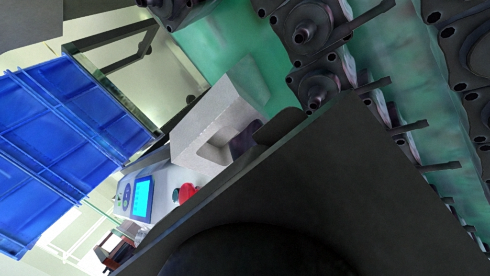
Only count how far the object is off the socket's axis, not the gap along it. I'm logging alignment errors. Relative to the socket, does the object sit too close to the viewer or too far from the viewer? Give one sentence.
It sits too close to the viewer.

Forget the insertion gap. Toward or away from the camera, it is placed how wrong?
Too much toward the camera

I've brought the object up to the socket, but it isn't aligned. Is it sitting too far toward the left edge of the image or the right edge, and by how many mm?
The right edge, 28 mm

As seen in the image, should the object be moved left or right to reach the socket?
Left
